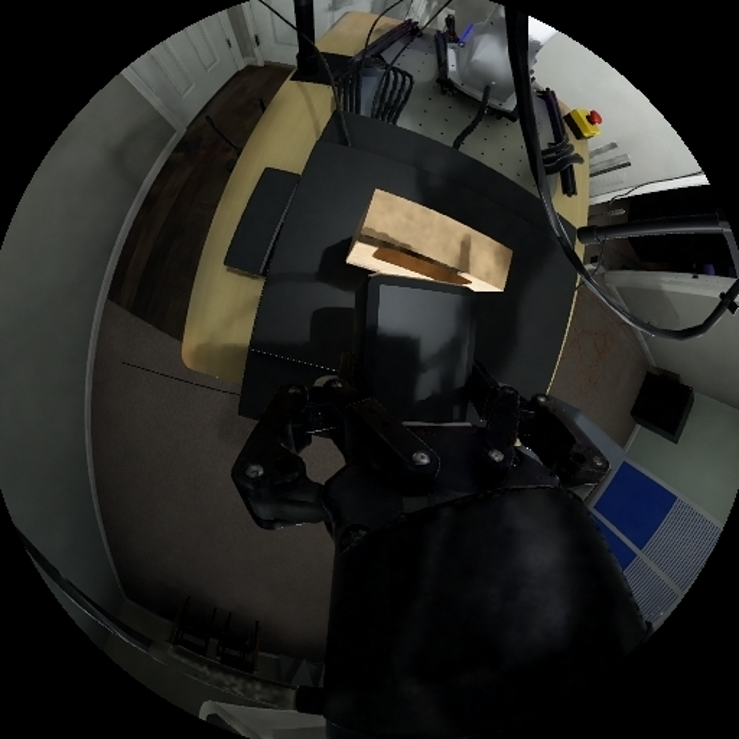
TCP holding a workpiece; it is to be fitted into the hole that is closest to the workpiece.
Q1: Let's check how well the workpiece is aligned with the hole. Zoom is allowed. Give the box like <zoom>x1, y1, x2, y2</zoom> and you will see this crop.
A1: <zoom>210, 120, 570, 480</zoom>
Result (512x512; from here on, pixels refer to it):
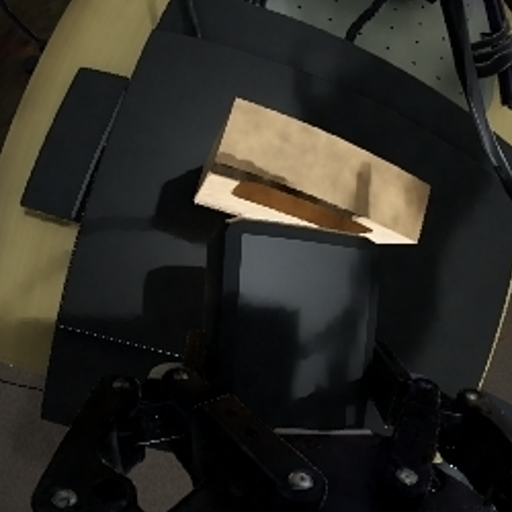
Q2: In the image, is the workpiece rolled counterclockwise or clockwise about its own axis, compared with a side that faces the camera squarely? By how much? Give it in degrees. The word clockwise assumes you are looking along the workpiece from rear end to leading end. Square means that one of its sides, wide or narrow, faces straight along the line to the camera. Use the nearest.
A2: 20° clockwise
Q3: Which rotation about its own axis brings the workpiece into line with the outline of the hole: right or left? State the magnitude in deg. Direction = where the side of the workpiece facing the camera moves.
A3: 0°
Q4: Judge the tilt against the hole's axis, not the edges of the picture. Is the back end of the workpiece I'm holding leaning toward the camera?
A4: Yes.
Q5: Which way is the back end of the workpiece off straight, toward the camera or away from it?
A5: Toward the camera, by 2°.
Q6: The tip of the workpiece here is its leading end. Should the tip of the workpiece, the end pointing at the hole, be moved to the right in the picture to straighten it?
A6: Yes
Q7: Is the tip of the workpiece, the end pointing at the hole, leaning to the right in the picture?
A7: No
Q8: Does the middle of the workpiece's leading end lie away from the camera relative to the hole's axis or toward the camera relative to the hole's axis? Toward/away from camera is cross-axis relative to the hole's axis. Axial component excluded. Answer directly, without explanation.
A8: Toward
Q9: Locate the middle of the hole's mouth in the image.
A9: [300, 210]
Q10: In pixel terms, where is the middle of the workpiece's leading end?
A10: [292, 230]
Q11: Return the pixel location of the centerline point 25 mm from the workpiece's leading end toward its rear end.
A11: [289, 285]
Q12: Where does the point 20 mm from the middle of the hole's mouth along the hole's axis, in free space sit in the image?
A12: [289, 245]
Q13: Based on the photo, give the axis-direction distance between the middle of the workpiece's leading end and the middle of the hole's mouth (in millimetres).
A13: 17.2
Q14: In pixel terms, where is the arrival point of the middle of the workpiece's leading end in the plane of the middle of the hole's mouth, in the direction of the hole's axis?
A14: [303, 195]
